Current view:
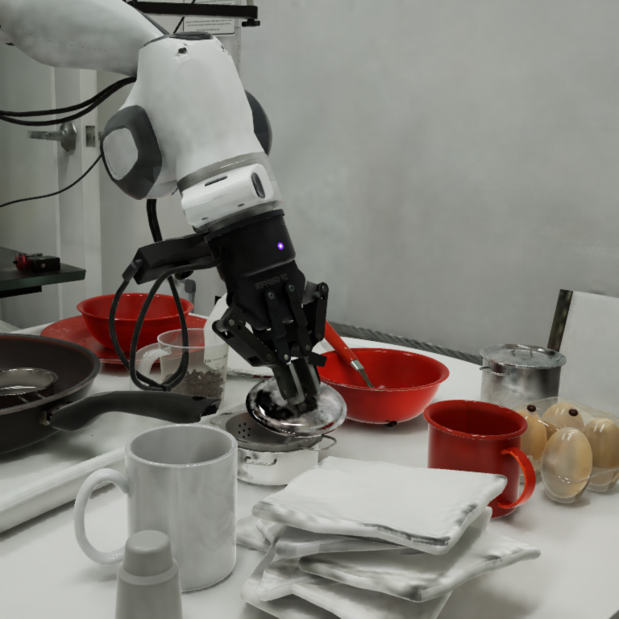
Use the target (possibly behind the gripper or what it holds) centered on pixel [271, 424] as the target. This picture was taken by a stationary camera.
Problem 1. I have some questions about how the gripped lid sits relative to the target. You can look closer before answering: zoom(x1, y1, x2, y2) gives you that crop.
zoom(120, 230, 410, 520)
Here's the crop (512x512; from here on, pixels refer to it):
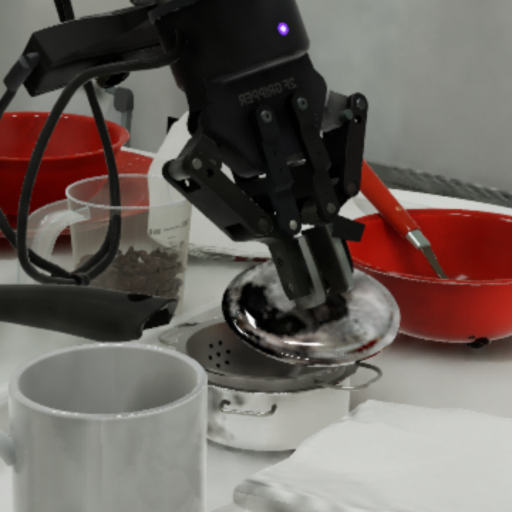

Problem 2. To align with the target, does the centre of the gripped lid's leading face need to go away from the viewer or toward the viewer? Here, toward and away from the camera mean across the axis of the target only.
away

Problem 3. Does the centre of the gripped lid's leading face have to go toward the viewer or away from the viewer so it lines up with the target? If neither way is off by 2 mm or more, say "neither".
away

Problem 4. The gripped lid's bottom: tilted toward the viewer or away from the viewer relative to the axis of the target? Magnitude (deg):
17° away

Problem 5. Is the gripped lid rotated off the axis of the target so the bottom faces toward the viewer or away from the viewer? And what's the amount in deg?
17° away
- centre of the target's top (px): (267, 344)
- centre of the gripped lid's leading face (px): (311, 310)
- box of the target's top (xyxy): [175, 312, 359, 379]
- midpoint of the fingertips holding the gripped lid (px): (326, 296)
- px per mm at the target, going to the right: 1.8
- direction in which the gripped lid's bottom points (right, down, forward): [-0.11, 0.86, 0.49]
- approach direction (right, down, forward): [-0.03, 0.97, 0.23]
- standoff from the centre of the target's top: 22.1 mm
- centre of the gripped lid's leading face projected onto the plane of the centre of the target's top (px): (310, 348)
